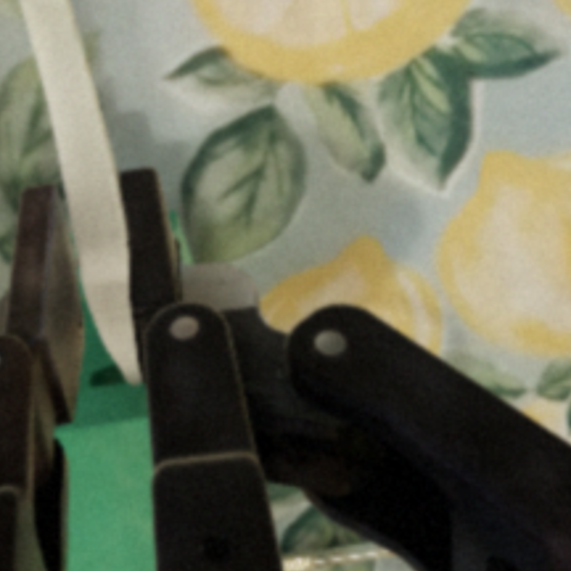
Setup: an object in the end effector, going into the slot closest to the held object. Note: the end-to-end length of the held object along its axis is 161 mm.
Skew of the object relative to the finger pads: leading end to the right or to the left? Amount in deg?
right, 1°
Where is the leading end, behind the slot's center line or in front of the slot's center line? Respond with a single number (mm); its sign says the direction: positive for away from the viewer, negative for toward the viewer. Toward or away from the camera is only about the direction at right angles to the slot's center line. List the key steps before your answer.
Leading end at [136, 380], slot at [120, 373]
Gap along the axis ≈ 1.7 mm
Pushed straight in, it lands at [139, 385]
Its miss has a component of 19.8 px toward the viewer
Scale that way ≈ 3.47 px/mm
Offset = 19.8 / 3.47 = 5.7 mm
Answer: -5.7
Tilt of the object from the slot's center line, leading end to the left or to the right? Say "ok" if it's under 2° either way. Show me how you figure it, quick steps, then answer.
Leading end at [136, 380]
50 mm back along its center line: [88, 180]
If it were straight, that would be at [60, 190]
The difference has a component of 29.9 px to the right
At about 5.25 px/mm, that's 29.9 / 5.25 = 5.7 mm
Its back end leans asin(5.7 / 50) = 7° that way, so its leading end points to the left
Answer: left
